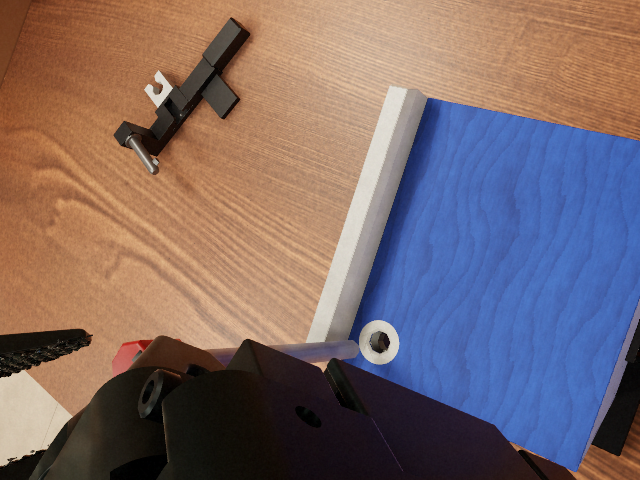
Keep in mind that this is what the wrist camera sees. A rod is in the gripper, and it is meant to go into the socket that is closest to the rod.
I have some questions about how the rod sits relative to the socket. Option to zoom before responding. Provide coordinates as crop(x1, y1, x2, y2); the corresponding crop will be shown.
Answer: crop(320, 300, 420, 400)
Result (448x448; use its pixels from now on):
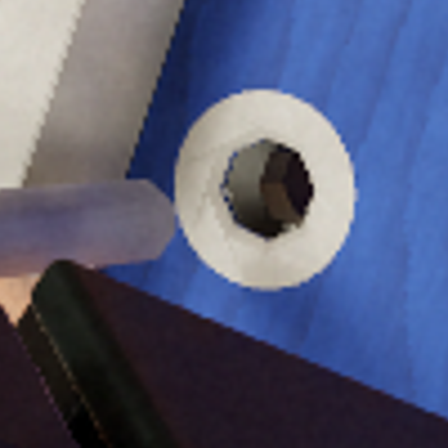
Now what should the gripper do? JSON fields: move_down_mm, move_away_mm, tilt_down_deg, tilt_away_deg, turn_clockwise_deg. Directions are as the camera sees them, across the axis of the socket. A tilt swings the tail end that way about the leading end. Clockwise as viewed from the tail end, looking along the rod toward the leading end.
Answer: {"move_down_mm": -1.4, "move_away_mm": -6.0, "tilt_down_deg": 1, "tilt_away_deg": 1, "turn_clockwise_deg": 0}
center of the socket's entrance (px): (262, 189)
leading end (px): (161, 218)
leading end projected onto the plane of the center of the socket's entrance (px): (206, 212)
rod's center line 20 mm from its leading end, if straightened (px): (57, 233)
